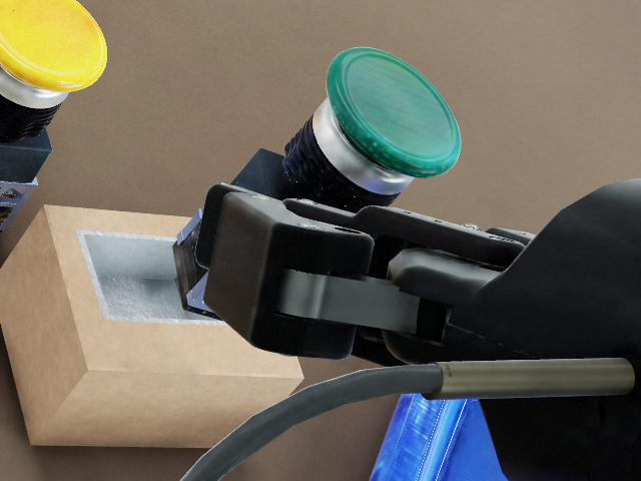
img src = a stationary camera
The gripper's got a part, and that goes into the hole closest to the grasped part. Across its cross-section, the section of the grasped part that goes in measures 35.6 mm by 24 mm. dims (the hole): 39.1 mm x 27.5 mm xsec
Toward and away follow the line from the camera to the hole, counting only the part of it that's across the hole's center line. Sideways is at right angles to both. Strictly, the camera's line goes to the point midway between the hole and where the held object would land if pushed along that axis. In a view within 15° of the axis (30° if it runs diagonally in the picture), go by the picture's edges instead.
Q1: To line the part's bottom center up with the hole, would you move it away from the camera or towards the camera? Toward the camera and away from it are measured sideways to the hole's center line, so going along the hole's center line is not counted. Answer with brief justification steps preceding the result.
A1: Bottom at [231, 294], hole at [156, 278]
Gap along the axis ≈ 31.7 mm
Pushed straight in, it lands at [178, 360]
Its miss has a component of 50.8 px towards the camera
Scale that way ≈ 2.53 px/mm
Offset = 50.8 / 2.53 = 20.1 mm
Answer: away

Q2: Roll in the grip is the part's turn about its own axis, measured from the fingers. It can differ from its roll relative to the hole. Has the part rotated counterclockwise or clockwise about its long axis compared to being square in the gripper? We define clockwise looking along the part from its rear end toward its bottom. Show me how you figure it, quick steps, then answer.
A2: Across its bottom, its midline runs from [174, 277] to [286, 311]
Square in the fingers, that would run from [177, 288] to [283, 300]
So it's rolled about 12° clockwise
Answer: clockwise

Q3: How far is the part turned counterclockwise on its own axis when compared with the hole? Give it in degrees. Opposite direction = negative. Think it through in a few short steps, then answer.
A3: Across its bottom, its midline runs from [174, 277] to [286, 311]
Matched to the hole, that would run from [177, 287] to [284, 301]
So it's rolled about 11° clockwise
Answer: -11

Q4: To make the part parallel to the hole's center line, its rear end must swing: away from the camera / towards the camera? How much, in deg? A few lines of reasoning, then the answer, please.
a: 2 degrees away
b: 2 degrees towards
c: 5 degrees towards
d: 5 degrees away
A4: If it were straight, the part would be seen about 47° from end-on
It's seen about 52° from end-on
Its rear end leans 52 - 47 = 5° away from the camera, so its bottom points towards the camera
Answer: c

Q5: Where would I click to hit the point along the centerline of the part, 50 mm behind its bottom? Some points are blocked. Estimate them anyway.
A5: [335, 177]

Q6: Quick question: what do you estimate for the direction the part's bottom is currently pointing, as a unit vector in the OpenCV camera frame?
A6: [-0.55, 0.60, 0.58]

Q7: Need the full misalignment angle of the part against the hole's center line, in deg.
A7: 5 degrees
